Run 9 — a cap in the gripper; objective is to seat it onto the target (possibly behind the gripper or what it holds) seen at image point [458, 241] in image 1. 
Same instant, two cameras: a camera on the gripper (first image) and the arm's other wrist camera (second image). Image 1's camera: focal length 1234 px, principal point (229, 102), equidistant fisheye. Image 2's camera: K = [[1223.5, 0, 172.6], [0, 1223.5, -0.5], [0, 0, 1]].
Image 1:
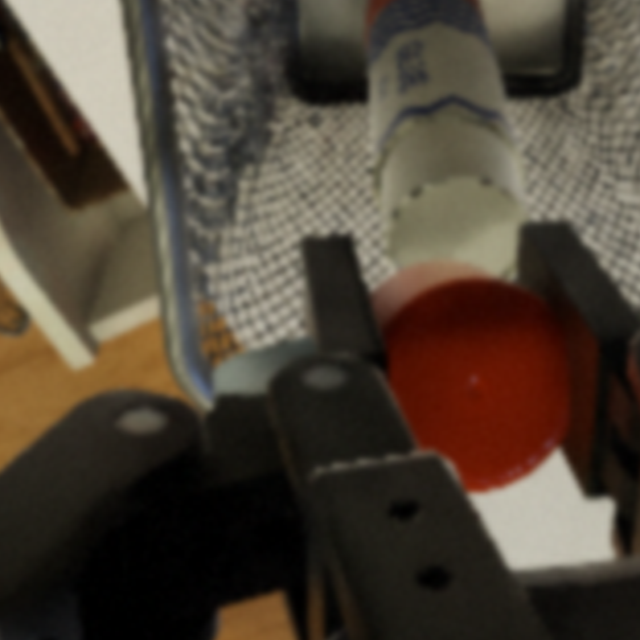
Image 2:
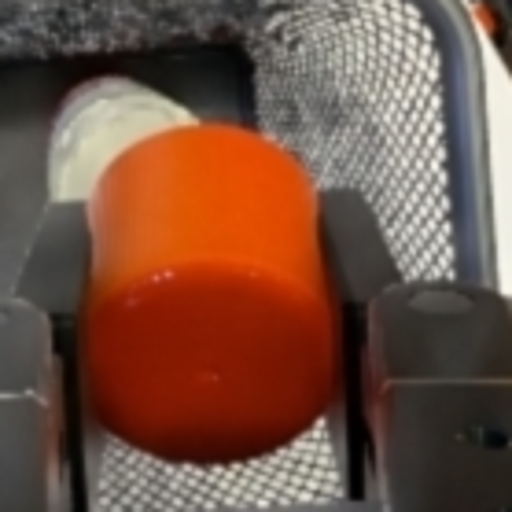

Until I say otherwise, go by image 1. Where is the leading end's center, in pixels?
(440, 356)
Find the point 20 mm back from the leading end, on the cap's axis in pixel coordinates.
(469, 382)
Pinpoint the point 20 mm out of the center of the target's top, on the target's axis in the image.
(468, 313)
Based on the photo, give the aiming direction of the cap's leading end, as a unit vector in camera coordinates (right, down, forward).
[-0.01, 0.04, 1.00]
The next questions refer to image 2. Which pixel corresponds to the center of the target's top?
(143, 195)
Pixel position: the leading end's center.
(202, 222)
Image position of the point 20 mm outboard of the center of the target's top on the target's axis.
(156, 217)
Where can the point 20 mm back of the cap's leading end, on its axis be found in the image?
(207, 342)
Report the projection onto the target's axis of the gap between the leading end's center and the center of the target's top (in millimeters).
29.6 mm
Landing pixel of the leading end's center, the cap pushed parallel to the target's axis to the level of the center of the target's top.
(175, 189)
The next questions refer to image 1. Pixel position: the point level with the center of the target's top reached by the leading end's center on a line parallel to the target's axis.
(429, 244)
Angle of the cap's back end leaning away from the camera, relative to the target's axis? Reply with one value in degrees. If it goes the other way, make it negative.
-27
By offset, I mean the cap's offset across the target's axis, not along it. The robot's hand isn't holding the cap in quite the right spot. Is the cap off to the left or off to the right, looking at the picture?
It's off to the left.
